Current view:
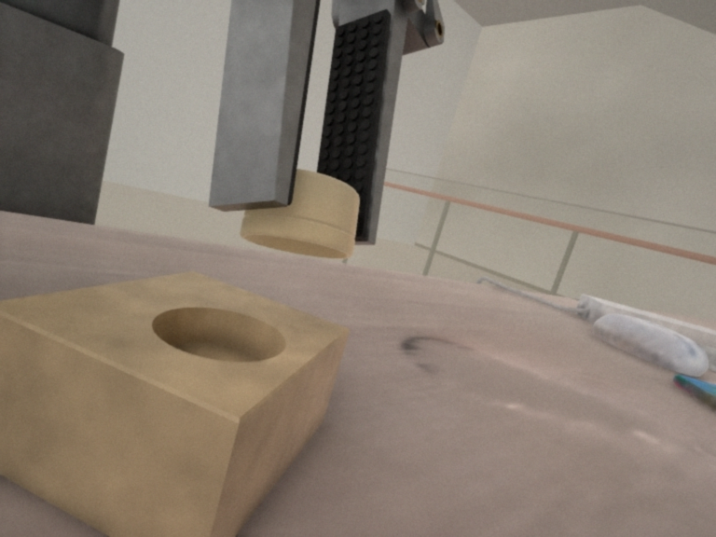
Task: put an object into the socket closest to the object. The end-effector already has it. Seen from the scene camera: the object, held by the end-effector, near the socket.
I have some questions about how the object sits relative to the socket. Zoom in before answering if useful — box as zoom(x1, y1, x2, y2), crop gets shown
zoom(90, 60, 440, 410)
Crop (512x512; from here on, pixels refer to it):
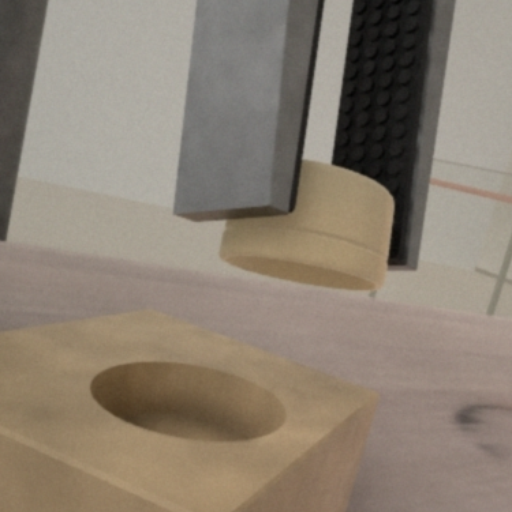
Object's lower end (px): [302, 274]
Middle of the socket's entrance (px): [193, 396]
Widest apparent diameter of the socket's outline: 199 px
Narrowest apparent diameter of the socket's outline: 74 px
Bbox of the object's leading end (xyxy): [217, 253, 383, 291]
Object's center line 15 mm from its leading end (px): [316, 195]
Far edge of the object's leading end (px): [297, 283]
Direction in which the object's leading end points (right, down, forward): [-0.16, 0.98, -0.11]
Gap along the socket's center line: 22.3 mm
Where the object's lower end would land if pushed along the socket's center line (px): [272, 387]
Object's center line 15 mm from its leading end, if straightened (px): [323, 194]
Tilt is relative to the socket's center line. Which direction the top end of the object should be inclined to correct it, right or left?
It should be inclined to the right.
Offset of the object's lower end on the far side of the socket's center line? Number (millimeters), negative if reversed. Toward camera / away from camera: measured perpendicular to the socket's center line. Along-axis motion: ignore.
+12.2
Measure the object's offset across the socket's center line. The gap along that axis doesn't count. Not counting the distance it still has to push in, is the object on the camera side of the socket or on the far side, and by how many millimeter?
On the far side, 12.2 mm.
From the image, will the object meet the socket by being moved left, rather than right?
Yes
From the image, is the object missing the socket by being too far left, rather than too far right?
No
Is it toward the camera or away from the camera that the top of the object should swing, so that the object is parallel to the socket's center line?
Toward
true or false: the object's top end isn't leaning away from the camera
false
